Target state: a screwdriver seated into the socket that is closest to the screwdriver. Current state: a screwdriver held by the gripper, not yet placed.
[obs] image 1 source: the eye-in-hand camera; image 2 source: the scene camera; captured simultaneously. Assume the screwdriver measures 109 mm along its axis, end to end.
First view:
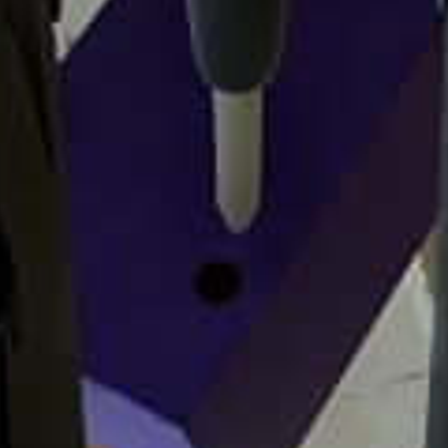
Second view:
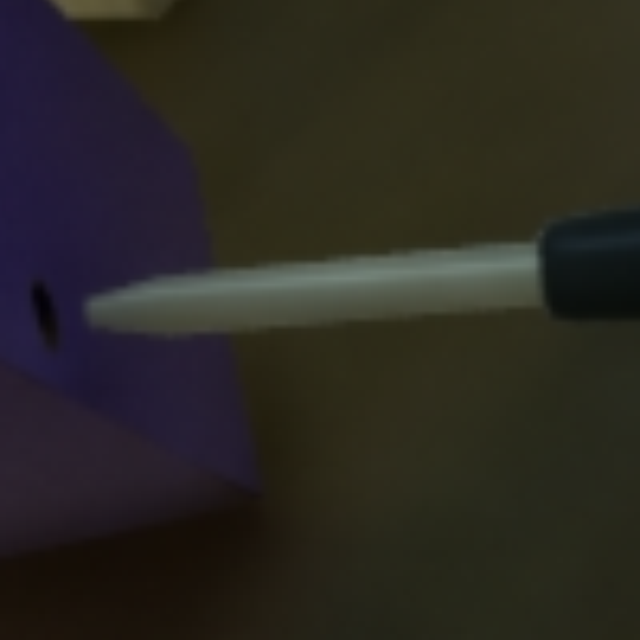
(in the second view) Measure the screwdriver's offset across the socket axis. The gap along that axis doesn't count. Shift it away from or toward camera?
Toward
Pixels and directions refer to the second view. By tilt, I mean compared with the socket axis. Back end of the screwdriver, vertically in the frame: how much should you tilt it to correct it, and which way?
10°, up
